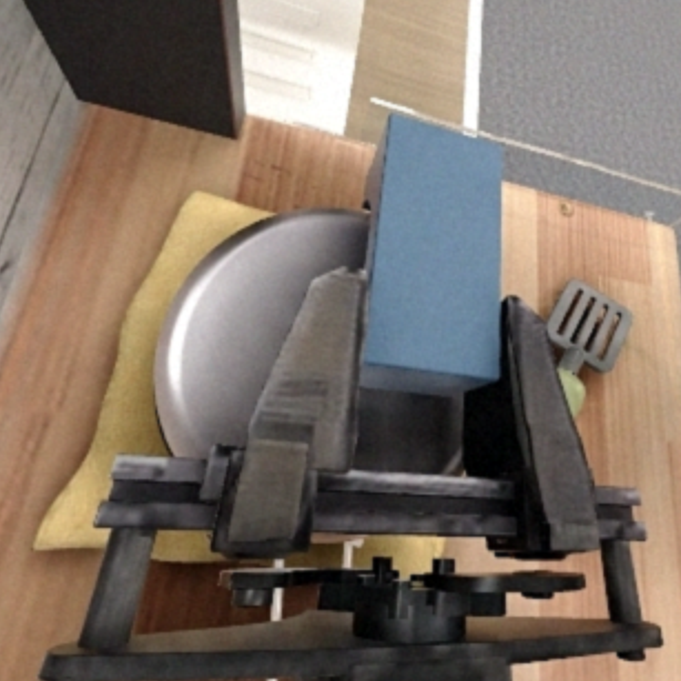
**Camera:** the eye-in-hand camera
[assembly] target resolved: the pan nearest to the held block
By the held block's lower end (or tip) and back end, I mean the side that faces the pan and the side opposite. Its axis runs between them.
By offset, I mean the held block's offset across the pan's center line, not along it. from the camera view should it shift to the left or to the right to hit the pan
to the left
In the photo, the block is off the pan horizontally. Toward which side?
The right side
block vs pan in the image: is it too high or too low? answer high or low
high
